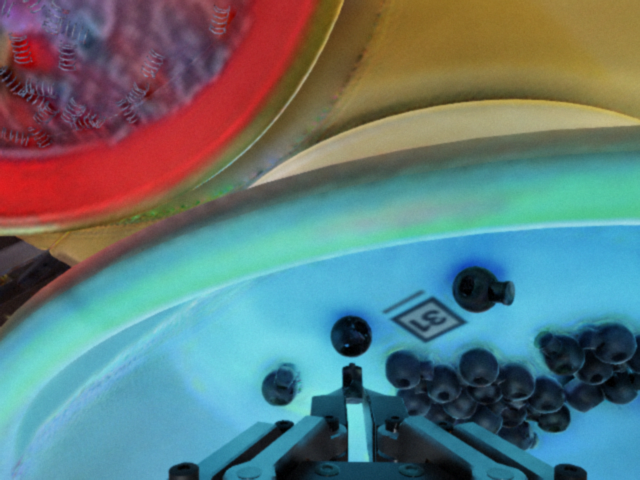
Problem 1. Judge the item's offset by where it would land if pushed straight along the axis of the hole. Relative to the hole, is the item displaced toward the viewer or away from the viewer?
Toward the viewer

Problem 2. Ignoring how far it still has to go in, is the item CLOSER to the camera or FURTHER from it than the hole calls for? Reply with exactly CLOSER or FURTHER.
CLOSER

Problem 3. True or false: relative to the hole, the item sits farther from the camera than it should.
False

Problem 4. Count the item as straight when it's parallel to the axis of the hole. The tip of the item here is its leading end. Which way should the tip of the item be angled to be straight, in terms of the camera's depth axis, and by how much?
Away from the camera, 12°

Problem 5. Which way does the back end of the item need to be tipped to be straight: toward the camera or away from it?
The back end needs to be tipped toward the camera.
